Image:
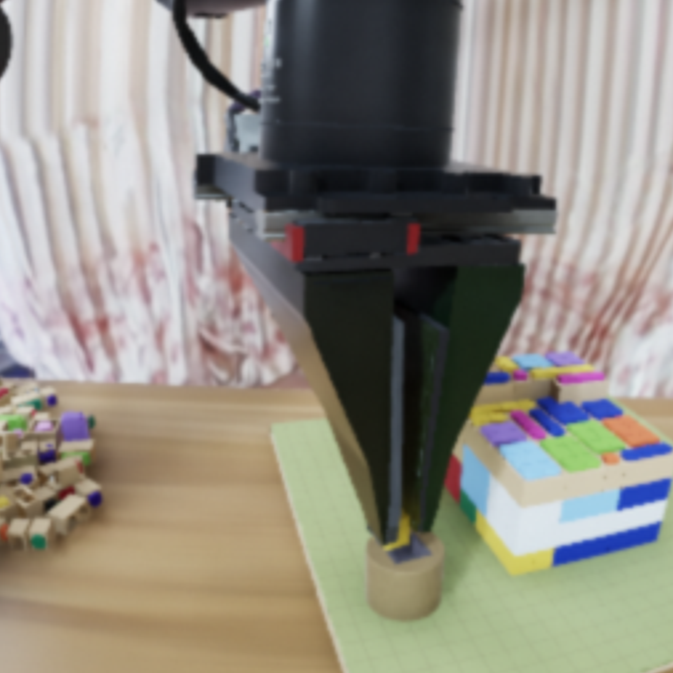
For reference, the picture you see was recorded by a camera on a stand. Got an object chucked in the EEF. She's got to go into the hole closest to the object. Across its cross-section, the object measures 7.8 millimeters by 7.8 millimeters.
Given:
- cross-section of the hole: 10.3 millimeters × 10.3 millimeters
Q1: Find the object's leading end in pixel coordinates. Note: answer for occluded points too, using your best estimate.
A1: [391, 540]

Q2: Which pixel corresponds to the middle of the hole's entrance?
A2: [405, 548]

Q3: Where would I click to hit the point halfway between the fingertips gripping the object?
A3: [386, 516]

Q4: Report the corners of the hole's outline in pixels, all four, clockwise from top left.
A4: [383, 542], [412, 535], [427, 553], [397, 561]

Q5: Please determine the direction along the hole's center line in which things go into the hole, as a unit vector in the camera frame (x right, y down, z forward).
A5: [-0.06, 0.93, 0.37]

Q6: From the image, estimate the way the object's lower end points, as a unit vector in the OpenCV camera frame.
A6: [-0.06, 0.93, 0.35]

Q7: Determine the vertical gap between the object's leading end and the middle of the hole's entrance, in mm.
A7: 6.1

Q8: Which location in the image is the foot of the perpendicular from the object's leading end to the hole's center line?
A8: [406, 532]

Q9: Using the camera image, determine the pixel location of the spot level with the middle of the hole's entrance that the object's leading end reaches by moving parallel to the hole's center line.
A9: [390, 556]

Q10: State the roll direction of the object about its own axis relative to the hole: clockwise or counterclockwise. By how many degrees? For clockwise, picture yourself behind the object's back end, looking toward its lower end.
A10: Hard to tell from this view: probably between 27° clockwise and 15° counterclockwise. A closer look or another angle would help.

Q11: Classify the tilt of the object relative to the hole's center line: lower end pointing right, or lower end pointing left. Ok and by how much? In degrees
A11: Unclear from this view: probably between 8° left and 24° right. A closer look or another angle would help.

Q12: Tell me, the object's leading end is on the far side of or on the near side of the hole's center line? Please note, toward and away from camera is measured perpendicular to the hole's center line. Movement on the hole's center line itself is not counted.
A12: Near side

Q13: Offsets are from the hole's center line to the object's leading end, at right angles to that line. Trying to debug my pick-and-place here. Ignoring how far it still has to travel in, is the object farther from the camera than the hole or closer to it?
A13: Closer

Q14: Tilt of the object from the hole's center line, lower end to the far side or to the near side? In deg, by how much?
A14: Hard to tell from this view: probably between 25° to the near side and 7° to the far side. A closer look or another angle would help.

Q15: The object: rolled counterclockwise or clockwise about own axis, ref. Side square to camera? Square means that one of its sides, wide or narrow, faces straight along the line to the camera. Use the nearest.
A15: Counterclockwise

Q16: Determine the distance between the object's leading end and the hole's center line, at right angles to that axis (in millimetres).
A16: 6.4
